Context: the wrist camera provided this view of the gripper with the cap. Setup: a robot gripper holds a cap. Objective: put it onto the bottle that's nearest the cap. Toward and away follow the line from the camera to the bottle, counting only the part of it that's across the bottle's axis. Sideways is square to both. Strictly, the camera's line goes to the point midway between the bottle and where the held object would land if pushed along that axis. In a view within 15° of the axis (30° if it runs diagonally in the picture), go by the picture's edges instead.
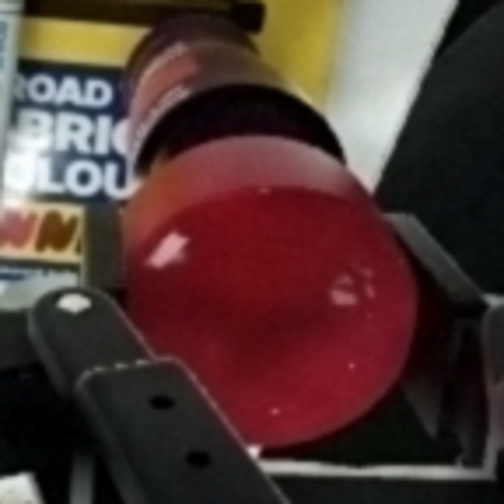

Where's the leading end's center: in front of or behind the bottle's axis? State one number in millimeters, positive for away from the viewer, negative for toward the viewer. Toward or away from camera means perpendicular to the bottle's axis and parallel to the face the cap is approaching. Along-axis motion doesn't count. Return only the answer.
-5.2
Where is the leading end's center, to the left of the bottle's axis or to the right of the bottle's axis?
left
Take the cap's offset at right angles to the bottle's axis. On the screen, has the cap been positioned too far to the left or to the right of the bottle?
It has been positioned too far to the left.
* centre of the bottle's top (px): [248, 207]
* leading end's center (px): [247, 261]
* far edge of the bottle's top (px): [281, 289]
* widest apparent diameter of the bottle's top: 194 px
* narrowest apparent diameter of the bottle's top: 177 px
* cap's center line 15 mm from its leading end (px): [260, 308]
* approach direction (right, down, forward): [-0.01, -0.26, 0.97]
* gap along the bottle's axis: 32.8 mm
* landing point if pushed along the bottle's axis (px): [221, 194]
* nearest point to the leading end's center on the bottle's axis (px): [279, 277]
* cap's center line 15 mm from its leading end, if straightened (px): [262, 302]
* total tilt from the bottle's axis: 5.0°
